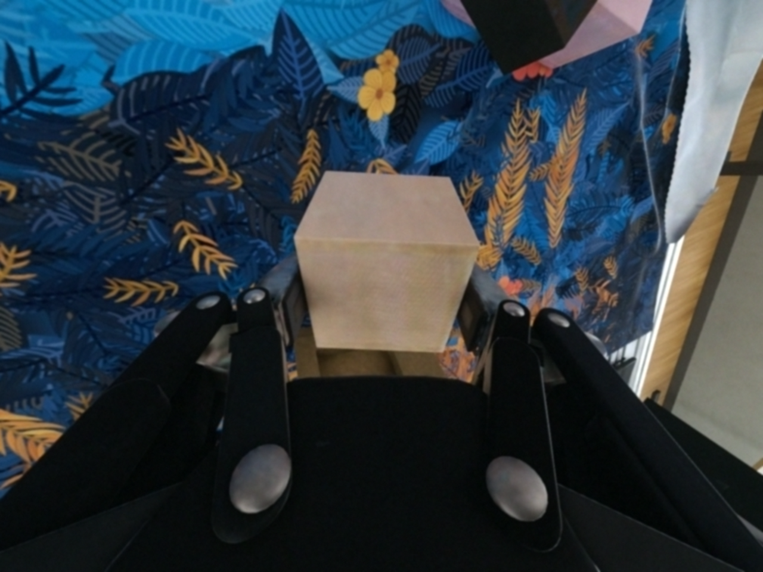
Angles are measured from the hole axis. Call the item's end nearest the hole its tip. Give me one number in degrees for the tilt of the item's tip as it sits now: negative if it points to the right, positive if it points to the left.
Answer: -7.0°
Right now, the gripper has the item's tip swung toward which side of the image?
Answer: Right
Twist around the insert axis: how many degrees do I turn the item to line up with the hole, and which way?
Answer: 19.9°, counterclockwise
